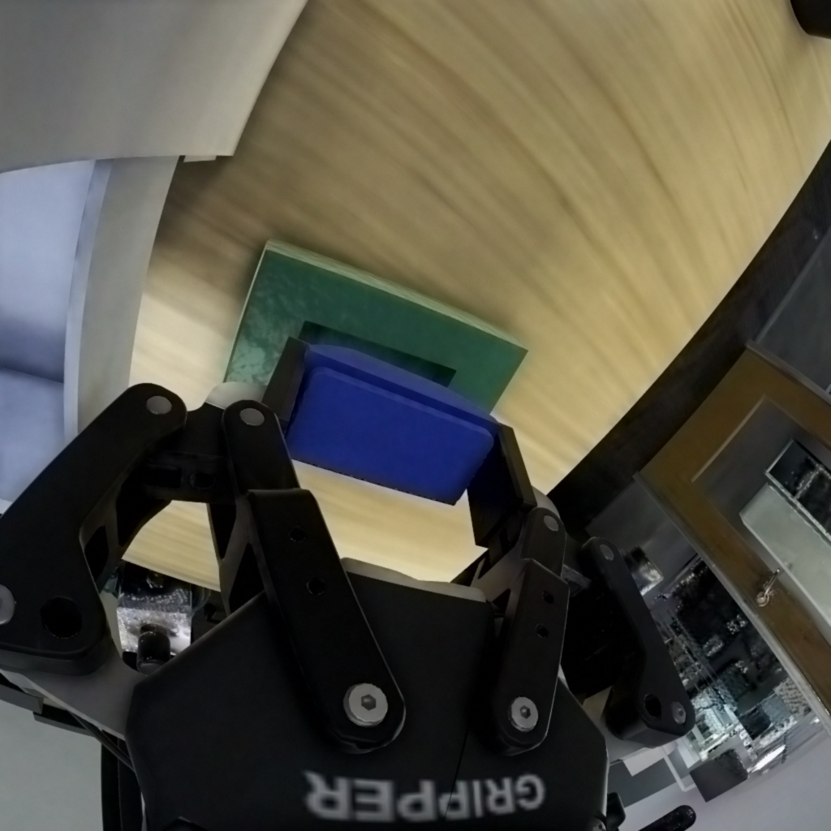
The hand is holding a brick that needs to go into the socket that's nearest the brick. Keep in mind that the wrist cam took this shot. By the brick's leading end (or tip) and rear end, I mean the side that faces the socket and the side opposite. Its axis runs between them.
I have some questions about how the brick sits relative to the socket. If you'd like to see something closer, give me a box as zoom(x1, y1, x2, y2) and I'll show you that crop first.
zoom(180, 160, 580, 560)
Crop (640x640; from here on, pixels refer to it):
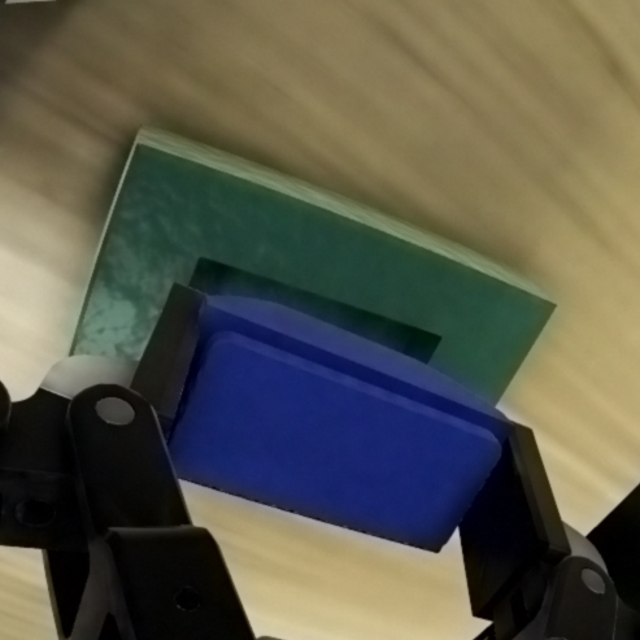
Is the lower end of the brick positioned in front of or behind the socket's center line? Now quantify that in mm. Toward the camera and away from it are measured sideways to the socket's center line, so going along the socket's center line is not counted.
In front, 4 mm
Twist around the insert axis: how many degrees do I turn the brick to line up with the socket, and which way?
3°, counterclockwise
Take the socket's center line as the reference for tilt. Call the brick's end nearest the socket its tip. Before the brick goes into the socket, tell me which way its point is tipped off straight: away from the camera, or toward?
Away
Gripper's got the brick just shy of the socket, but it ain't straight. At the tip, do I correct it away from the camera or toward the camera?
Toward
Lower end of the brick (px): (318, 401)
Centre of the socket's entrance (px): (302, 356)
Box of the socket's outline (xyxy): [153, 256, 443, 438]
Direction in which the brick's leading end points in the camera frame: [-0.24, -0.43, 0.87]
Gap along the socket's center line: 26 mm
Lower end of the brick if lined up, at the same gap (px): (324, 416)
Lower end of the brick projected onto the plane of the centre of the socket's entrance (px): (296, 342)
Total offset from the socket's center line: 4 mm
